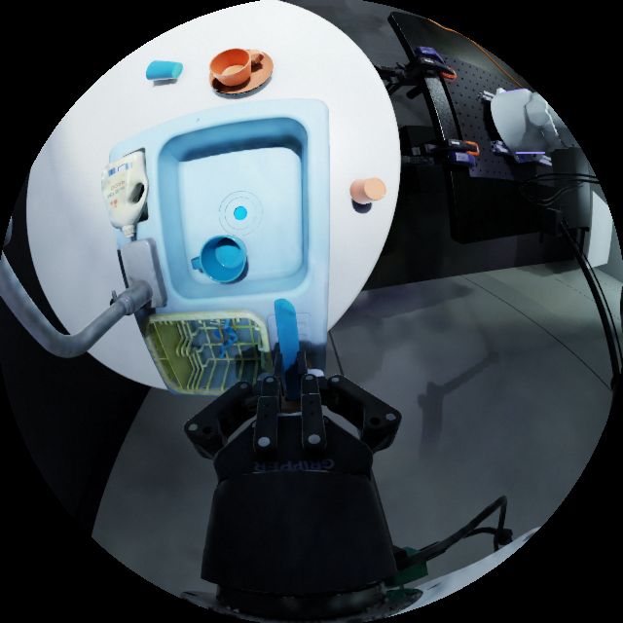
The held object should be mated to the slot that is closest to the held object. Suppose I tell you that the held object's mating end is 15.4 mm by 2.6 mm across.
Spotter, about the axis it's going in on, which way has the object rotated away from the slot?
Counterclockwise
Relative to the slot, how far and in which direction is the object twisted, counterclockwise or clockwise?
It's twisted 18.9° counterclockwise.
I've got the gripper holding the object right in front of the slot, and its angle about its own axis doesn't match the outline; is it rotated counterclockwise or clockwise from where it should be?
It's rotated 18.9° counterclockwise from where it should be.
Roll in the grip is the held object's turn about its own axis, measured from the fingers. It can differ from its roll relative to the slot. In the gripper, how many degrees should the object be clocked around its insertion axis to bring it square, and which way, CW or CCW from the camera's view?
18.8° CW
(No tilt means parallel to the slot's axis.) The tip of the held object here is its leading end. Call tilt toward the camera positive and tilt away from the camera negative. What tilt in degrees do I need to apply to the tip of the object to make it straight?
-9.4°
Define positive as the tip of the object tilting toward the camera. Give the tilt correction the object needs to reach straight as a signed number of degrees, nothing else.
-9.4
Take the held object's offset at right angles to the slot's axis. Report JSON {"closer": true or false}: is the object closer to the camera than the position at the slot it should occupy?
{"closer": true}
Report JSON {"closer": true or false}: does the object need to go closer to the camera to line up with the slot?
{"closer": false}
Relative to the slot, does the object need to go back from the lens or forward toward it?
Back from the lens, 4.0 mm.
